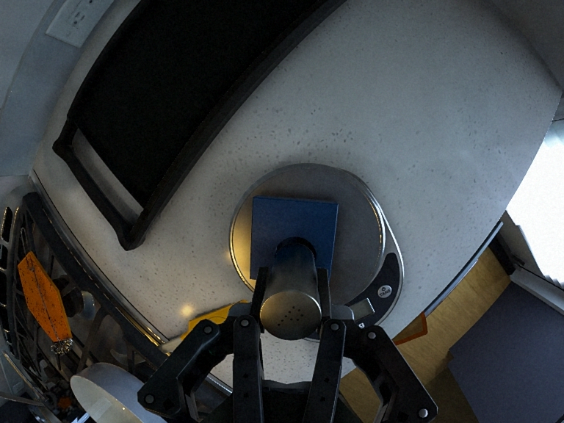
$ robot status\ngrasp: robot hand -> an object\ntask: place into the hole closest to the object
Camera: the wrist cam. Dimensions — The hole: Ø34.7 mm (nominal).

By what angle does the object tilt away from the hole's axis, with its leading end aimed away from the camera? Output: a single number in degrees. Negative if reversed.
0
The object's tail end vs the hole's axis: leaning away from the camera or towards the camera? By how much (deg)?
0°
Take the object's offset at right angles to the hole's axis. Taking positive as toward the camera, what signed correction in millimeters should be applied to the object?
+2.5 mm
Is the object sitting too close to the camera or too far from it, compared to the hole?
Too far
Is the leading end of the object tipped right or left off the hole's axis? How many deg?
3° left
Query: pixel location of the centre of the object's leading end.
(294, 261)
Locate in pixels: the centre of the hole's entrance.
(295, 257)
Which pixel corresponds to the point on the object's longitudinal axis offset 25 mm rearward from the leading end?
(293, 274)
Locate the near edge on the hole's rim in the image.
(300, 237)
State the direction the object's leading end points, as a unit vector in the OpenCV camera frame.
[0.07, -0.16, 0.98]
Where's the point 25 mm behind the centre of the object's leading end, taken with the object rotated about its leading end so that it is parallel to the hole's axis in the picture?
(291, 273)
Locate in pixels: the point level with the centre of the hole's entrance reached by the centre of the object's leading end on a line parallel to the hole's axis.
(295, 260)
